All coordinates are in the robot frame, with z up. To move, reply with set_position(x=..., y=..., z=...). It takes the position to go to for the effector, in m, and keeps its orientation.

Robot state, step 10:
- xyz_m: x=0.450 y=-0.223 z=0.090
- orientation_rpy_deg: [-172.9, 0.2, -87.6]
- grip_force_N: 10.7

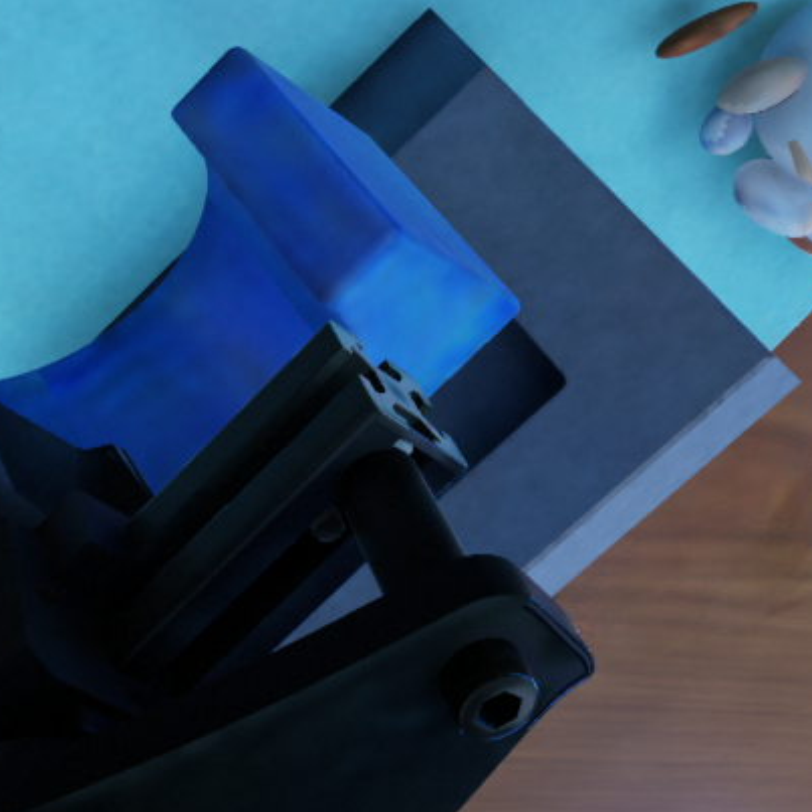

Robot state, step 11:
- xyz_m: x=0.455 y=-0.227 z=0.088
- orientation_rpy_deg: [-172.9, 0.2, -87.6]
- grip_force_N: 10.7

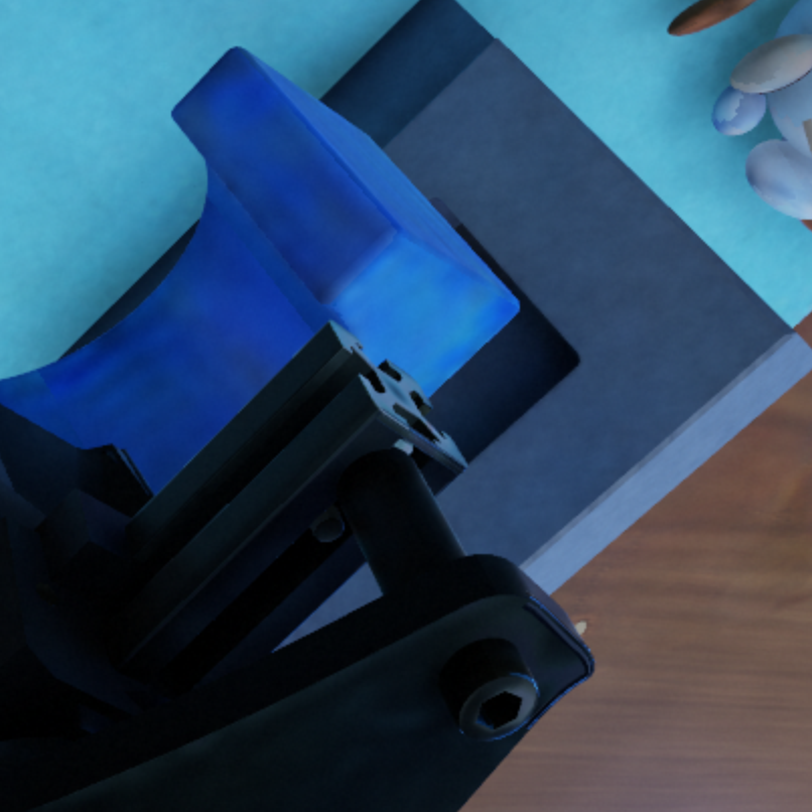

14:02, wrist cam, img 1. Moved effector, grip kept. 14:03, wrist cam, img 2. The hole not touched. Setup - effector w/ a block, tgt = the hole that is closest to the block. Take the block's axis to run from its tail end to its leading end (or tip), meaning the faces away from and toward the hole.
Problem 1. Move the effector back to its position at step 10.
set_position(x=0.450, y=-0.223, z=0.090)
